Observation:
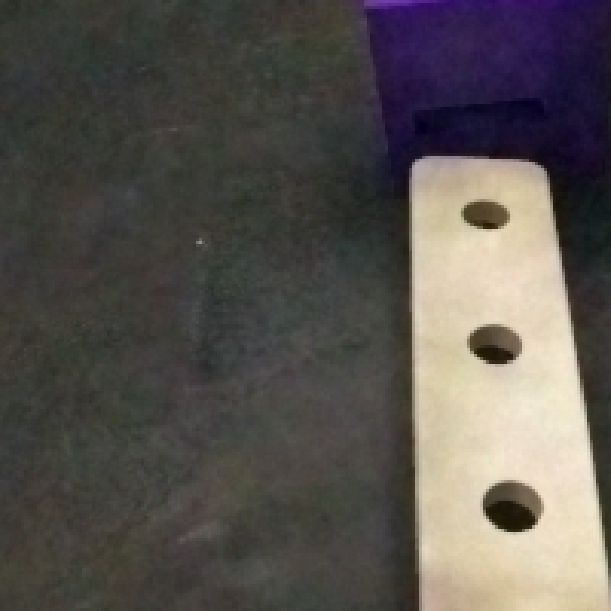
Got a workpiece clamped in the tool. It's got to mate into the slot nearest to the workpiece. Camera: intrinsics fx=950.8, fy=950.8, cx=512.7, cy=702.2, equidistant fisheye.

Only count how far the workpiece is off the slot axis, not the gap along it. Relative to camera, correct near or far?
Near
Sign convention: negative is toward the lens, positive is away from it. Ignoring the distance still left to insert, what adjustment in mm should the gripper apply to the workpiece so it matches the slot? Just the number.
-2.8
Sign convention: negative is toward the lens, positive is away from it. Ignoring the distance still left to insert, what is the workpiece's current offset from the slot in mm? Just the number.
2.8
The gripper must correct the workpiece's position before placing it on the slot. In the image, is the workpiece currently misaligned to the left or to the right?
To the left
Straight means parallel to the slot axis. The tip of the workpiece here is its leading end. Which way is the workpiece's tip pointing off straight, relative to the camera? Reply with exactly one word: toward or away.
away
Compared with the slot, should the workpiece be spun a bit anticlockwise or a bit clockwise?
anticlockwise
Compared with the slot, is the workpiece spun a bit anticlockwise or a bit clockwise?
clockwise
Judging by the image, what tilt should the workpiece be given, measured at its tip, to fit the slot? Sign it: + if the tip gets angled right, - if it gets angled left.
-3°
